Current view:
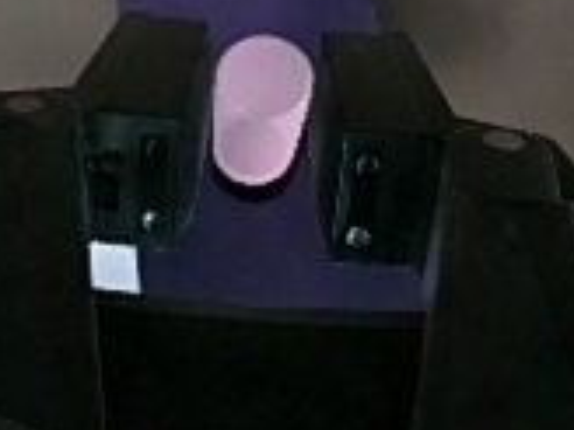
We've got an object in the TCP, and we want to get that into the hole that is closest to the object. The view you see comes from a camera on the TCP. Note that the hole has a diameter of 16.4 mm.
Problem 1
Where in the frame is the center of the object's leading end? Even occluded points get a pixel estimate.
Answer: (253,146)
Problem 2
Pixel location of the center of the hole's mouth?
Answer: (253,162)
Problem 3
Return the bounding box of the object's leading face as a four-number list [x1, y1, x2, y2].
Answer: [213, 110, 293, 184]
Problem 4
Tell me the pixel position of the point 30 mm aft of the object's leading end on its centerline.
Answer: (263,82)
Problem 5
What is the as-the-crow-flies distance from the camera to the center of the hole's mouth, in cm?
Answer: 16.7 cm
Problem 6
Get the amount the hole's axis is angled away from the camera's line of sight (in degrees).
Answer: 20°
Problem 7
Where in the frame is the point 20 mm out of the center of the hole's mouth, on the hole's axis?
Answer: (260,124)
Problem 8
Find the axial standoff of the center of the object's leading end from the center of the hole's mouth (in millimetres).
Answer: 2.3 mm
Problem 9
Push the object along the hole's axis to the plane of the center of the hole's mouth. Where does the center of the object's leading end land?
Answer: (252,150)
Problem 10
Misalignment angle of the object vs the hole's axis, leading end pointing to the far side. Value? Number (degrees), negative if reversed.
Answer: 1
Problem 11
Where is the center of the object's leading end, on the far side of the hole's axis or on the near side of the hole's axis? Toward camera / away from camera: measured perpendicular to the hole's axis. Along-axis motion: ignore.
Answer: Far side
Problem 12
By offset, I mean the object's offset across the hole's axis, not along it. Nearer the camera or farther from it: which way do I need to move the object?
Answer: Nearer the camera.
